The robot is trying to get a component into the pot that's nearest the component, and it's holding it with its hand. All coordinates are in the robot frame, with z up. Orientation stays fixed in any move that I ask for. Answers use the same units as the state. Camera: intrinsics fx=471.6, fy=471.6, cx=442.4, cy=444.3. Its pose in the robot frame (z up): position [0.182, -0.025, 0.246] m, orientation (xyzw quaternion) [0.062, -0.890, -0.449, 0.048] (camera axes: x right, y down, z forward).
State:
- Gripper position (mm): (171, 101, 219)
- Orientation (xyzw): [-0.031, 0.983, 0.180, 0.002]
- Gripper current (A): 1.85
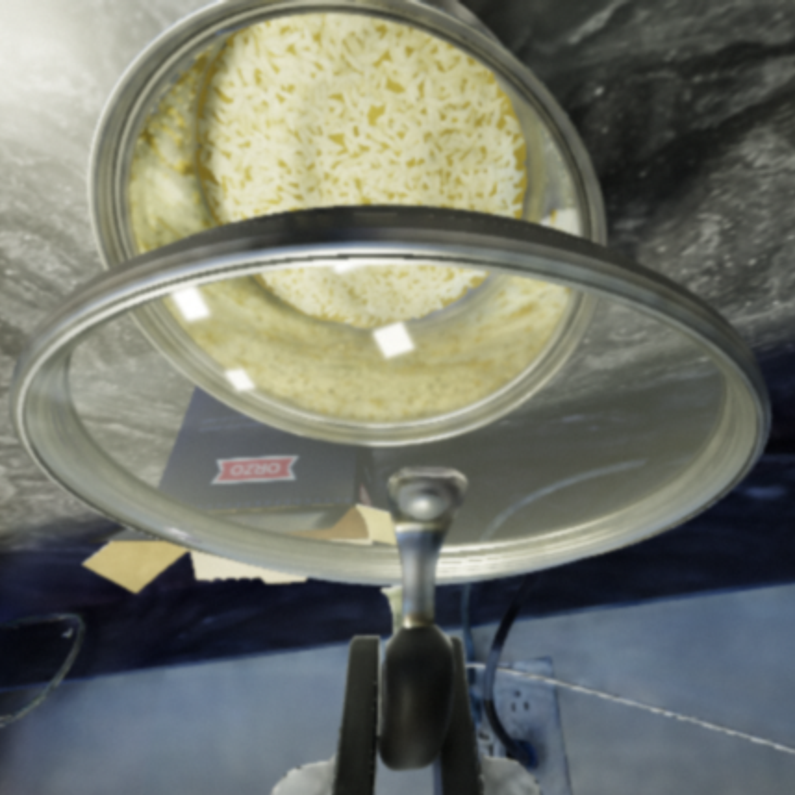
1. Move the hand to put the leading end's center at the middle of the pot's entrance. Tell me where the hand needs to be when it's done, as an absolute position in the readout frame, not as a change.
(188, 104, 147)

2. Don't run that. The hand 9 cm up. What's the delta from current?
(0, 0, 90)
